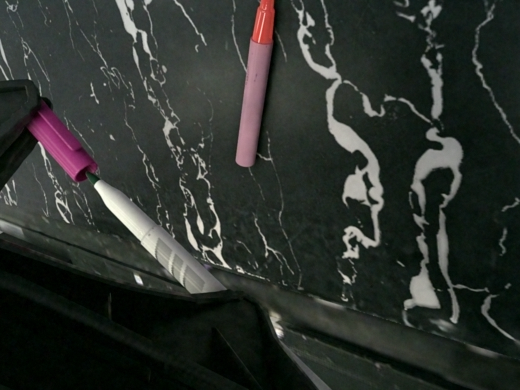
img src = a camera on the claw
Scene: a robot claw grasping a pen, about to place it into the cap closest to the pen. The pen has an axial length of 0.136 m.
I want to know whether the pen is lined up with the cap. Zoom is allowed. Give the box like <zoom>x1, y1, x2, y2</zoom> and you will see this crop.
<zoom>50, 110, 150, 210</zoom>
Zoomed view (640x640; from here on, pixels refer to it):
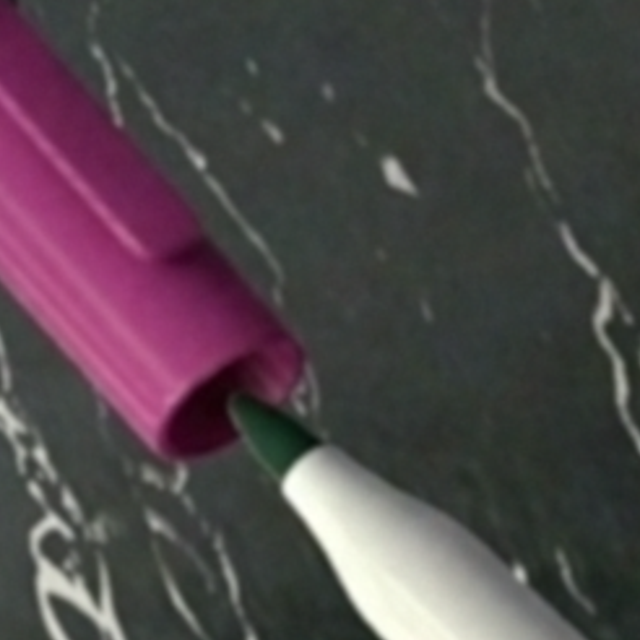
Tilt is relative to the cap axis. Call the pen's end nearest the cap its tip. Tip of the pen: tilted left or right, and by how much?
Left by 3.9°
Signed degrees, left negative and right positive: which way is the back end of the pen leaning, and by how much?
+3.9°
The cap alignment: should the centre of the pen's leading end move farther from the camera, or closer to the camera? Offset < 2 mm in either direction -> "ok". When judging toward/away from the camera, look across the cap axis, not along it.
ok
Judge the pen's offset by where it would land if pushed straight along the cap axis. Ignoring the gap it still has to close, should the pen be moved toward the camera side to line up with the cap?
No
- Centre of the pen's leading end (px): [233, 396]
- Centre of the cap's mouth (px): [232, 401]
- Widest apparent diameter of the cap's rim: 155 px
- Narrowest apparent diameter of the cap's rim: 66 px
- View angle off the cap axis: 64.6°
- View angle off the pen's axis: 64.7°
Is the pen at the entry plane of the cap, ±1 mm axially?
Yes
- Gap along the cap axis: 0.2 mm
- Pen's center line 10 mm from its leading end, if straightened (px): [336, 511]
